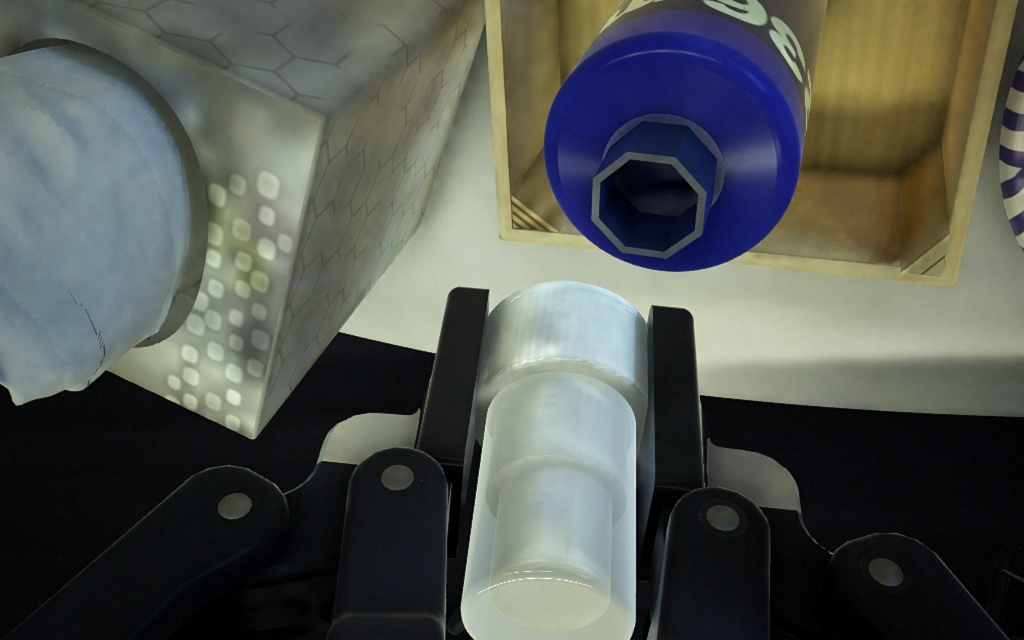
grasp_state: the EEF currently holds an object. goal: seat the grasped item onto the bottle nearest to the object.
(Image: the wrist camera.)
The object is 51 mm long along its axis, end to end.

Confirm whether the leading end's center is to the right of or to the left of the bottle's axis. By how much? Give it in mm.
left, 3.0 mm
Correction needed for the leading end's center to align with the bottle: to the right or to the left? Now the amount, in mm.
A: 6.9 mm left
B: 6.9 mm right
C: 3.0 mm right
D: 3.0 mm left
C
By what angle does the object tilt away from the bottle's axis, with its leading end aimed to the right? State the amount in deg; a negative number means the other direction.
-13
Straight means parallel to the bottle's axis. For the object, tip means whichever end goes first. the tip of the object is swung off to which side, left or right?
left
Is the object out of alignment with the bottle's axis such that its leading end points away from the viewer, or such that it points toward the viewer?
toward
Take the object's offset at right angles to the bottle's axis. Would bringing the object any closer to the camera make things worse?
No
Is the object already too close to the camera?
No
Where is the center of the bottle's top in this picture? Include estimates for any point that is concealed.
[647, 206]
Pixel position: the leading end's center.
[566, 347]
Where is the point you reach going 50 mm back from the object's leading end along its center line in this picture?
[547, 618]
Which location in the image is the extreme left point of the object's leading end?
[483, 325]
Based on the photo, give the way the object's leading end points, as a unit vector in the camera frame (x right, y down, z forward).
[0.09, -0.65, 0.75]
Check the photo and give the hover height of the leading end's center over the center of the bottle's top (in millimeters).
34.9 mm
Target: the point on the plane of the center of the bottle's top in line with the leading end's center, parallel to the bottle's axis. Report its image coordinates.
[612, 243]
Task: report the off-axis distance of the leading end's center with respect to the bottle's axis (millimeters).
10.5 mm
